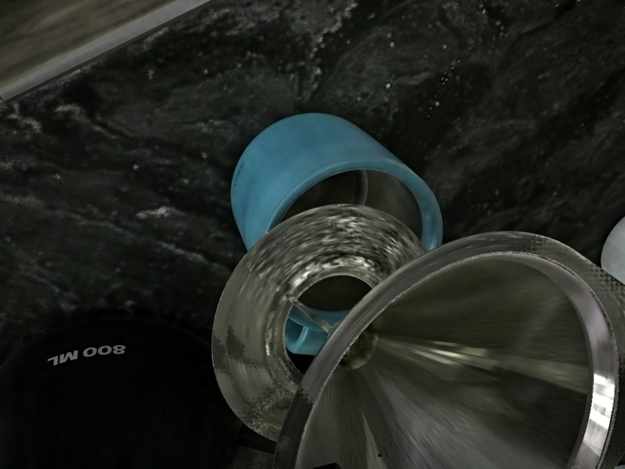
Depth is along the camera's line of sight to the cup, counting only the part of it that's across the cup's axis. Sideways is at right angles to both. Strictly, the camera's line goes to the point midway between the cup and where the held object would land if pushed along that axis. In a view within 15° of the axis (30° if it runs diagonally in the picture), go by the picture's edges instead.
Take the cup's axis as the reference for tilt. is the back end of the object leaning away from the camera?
no
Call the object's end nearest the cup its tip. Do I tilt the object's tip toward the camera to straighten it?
Yes.
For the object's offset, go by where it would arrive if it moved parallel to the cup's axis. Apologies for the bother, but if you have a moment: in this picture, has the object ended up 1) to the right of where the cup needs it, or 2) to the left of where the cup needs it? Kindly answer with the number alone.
2
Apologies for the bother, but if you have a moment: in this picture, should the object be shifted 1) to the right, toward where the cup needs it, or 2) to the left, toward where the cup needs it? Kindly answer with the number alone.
1
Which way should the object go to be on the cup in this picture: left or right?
right
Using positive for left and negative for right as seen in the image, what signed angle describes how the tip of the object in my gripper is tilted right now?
14°
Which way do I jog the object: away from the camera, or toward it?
toward
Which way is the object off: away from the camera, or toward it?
away
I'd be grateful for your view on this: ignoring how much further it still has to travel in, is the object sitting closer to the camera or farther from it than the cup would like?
farther
